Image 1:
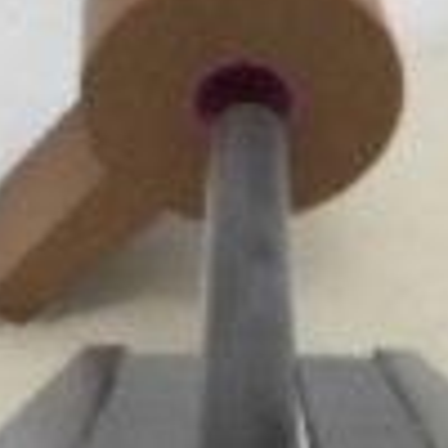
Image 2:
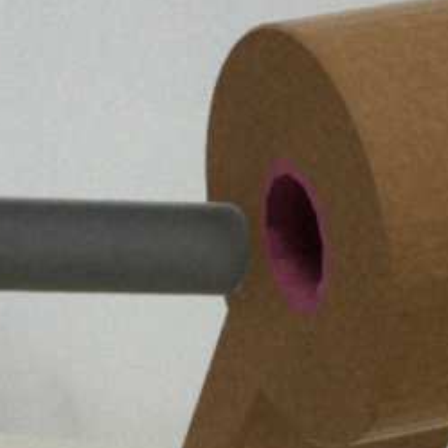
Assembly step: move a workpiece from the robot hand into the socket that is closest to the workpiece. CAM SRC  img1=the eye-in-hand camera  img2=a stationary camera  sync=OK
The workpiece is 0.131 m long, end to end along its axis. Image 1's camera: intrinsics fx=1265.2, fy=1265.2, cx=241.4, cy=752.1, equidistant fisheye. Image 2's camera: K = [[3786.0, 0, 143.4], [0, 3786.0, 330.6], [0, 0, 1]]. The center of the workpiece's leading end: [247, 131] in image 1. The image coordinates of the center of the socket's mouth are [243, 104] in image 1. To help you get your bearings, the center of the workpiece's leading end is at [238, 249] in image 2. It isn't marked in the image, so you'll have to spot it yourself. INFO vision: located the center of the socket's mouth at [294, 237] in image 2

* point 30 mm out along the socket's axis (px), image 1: [258, 218]
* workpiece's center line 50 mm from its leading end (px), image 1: [248, 298]
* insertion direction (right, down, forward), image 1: [-0.07, -0.89, 0.45]
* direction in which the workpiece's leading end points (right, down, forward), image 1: [0.00, -0.79, 0.61]
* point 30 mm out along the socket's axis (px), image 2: [62, 280]
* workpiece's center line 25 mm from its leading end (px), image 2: [37, 245]
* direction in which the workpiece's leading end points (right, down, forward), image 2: [0.94, 0.01, 0.33]
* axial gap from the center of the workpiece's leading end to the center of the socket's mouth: 7.4 mm
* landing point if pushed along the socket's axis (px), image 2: [294, 239]
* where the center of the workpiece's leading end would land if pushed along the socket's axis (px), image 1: [244, 105]
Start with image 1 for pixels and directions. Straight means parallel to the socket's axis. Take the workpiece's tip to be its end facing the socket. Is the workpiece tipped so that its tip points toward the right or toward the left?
Its tip points toward the right.
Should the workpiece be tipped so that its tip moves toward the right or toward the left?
Its tip should move toward the left.
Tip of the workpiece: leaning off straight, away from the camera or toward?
Away
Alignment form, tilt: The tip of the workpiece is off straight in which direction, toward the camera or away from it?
The tip is off straight by 10.8° away from the camera.
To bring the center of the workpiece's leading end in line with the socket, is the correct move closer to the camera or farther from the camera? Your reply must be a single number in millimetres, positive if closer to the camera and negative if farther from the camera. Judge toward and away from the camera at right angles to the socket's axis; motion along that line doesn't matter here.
0.2
